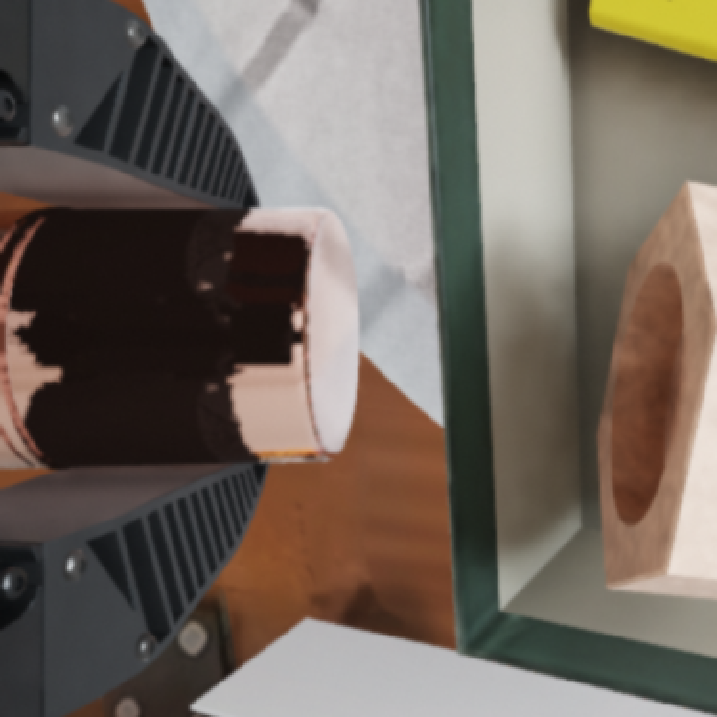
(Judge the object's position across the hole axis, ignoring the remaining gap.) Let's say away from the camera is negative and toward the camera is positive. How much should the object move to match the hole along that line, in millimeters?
+7.7 mm
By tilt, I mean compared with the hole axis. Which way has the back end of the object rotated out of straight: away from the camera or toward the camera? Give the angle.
Away from the camera, 8°
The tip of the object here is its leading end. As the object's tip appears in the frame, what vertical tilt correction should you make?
Tip tilted down
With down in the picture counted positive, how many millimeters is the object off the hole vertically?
-2.5 mm
